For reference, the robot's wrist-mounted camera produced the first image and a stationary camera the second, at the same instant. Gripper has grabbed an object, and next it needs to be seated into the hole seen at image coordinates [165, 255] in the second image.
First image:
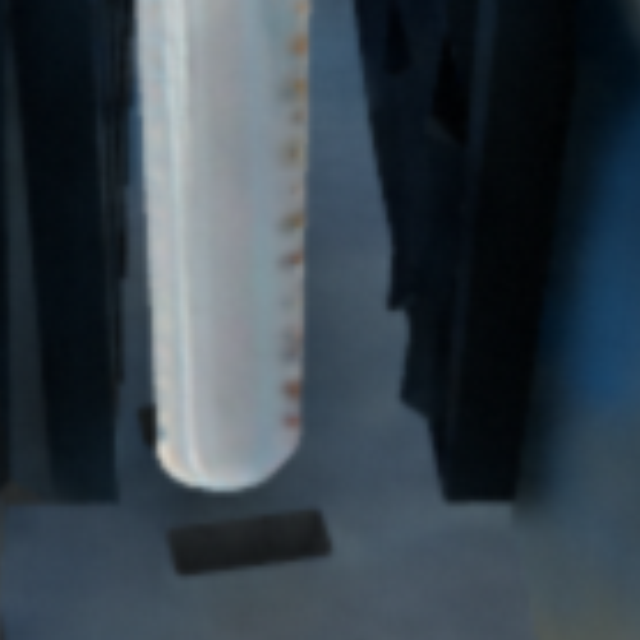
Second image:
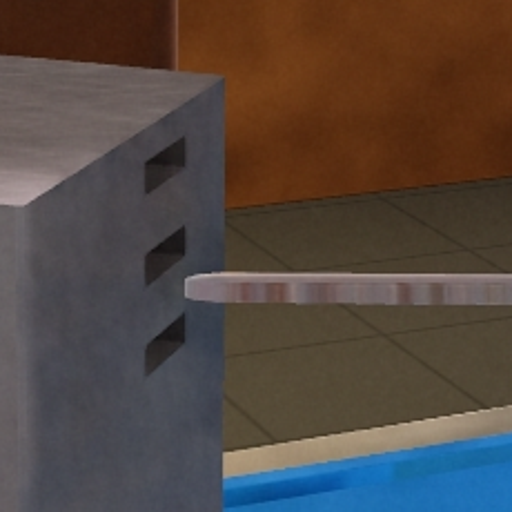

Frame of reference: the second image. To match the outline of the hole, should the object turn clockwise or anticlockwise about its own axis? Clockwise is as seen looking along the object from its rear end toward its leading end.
Anticlockwise
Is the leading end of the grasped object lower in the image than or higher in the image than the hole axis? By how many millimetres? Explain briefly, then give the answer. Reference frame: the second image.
Leading end at (185, 286), hole at (165, 255)
Gap along the axis ≈ 1.7 mm
Pushed straight in, it lands at (170, 284)
Its miss has a component of 28.5 px toward the bottom of the picture
Scale that way ≈ 9.68 px/mm
Offset = 28.5 / 9.68 = 2.9 mm
Answer: 2.9 mm lower
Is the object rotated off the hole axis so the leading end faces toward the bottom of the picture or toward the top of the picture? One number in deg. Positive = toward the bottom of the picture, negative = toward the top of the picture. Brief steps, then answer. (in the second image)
Leading end at (185, 286)
30 mm back along its center line: (476, 288)
If it were straight, that would be at (467, 323)
The difference has a component of 35.1 px toward the top of the picture
At about 10.05 px/mm, that's 35.1 / 10.05 = 3.5 mm
Its rear end leans asin(3.5 / 30) = 7° that way, so its leading end points toward the bottom of the picture
Answer: 7
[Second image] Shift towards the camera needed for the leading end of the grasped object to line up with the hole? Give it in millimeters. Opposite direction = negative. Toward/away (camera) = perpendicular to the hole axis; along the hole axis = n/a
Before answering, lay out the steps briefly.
The second image: leading end at (185, 286), hole at (165, 255)
The first image: leading end at (223, 478), hole at (250, 541)
Let g be the gap along the axis, d the offset away from the second image's camera, and s the offset downward in the second image
s ≈ 2.9 mm
In the second image it looks 2.4 mm out along the axis: 0.94 g + 0.35 d = 2.4
In the first image it looks -2.7 mm across the axis (right is positive): -0.99 d - 0.14 s = -2.7
Solving: g = 1.7 mm, d = 2.3 mm
Answer: 2.3
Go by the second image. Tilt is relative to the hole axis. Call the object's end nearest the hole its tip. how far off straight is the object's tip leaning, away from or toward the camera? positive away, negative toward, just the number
-8°
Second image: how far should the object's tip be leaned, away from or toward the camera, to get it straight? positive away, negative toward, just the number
+8°
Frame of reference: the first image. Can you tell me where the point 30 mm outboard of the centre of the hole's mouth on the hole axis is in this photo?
(322, 198)
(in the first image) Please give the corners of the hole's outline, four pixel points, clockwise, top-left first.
(165, 529), (319, 507), (335, 554), (176, 577)
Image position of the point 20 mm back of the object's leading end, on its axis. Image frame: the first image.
(221, 282)
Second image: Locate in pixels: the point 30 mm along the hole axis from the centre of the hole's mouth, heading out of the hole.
(448, 290)
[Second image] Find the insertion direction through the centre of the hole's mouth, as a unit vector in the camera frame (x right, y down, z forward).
[-0.92, -0.07, 0.38]
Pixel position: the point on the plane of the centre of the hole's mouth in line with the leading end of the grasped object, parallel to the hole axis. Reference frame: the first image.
(220, 496)
